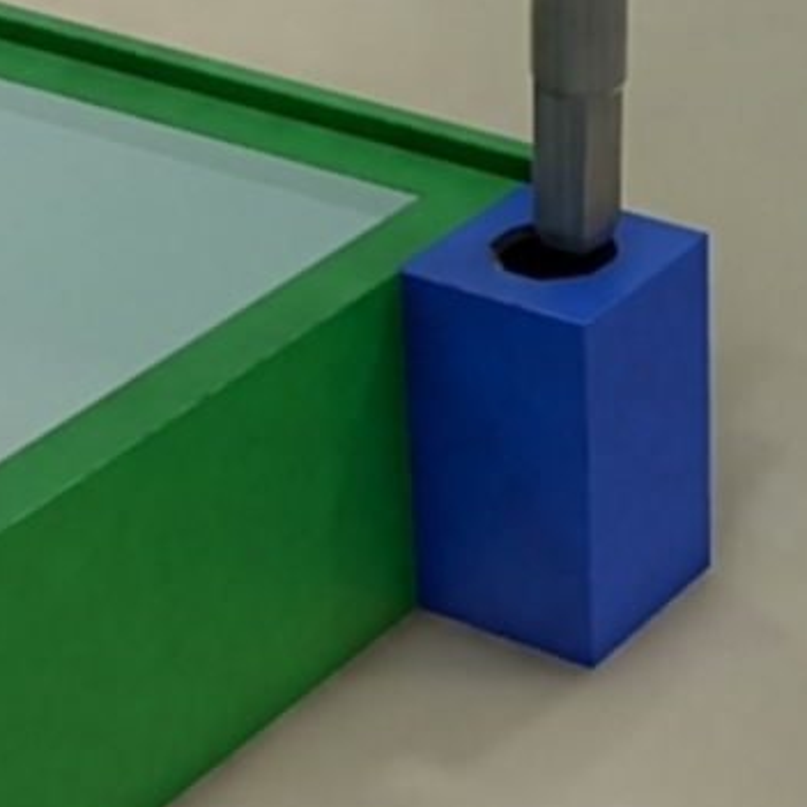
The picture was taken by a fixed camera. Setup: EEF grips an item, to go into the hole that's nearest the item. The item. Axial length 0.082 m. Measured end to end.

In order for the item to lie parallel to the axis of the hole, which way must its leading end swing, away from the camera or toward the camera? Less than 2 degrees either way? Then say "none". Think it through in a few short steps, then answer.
If it were straight, the item would be seen about 63° from end-on
It's seen about 67° from end-on
Its upper end leans 67 - 63 = 4° away from the camera, so its leading end points toward the camera
=> Away
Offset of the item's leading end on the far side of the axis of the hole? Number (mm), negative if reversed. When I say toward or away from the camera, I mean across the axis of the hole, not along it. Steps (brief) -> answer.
Leading end at [576, 243], hole at [553, 249]
Gap along the axis ≈ 1.5 mm
Pushed straight in, it lands at [576, 254]
Its miss has a component of 5.3 px toward the camera
Scale that way ≈ 3.69 px/mm
Offset = 5.3 / 3.69 = 1.4 mm
=> -1.4
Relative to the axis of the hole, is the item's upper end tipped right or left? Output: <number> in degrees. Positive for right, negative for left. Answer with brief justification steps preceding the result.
Leading end at [576, 243]
30 mm back along its center line: [578, 10]
If it were straight, that would be at [570, 16]
The difference has a component of 8.2 px right
At about 8.45 px/mm, that's 8.2 / 8.45 = 1.0 mm
Its upper end leans asin(1.0 / 30) = 2° that way, so its leading end points left
=> +2
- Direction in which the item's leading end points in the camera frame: [-0.03, 0.92, 0.38]
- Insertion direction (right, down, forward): [0.00, 0.90, 0.44]
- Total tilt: 4 degrees
